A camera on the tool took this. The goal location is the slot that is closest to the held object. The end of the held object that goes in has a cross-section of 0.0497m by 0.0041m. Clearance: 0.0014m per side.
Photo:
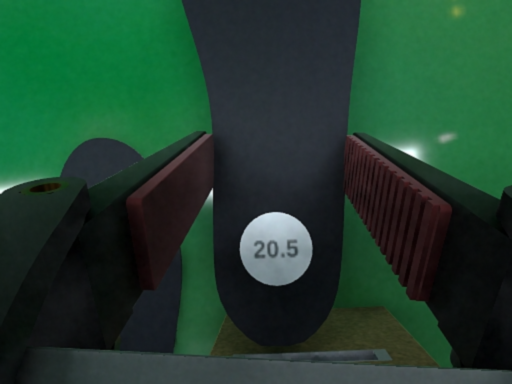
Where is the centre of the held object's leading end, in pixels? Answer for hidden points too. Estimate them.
(280, 343)
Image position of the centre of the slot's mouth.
(308, 357)
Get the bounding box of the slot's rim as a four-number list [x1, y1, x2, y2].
[242, 350, 378, 364]
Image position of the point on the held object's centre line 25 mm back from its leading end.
(276, 284)
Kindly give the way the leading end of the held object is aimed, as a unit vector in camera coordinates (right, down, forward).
[0.07, 1.00, 0.02]
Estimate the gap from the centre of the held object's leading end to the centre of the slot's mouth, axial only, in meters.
0.004 m
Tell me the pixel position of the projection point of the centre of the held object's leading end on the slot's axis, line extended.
(308, 348)
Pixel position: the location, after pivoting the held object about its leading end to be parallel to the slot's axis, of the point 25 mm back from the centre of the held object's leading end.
(276, 283)
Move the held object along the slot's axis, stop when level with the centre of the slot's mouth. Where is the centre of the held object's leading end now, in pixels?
(281, 351)
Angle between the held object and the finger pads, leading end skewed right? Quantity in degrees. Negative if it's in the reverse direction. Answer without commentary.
5.2
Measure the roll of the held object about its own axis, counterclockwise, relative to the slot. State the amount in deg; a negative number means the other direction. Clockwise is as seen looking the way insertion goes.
0.5
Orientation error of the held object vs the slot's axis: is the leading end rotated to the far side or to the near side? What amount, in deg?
Far side, 1.2 degrees
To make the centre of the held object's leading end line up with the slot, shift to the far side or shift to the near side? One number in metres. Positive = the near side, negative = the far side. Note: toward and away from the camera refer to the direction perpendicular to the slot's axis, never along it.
0.004
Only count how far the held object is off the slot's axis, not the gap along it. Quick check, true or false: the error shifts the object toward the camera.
False
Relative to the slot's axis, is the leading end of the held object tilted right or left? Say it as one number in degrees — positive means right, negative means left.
-0.3
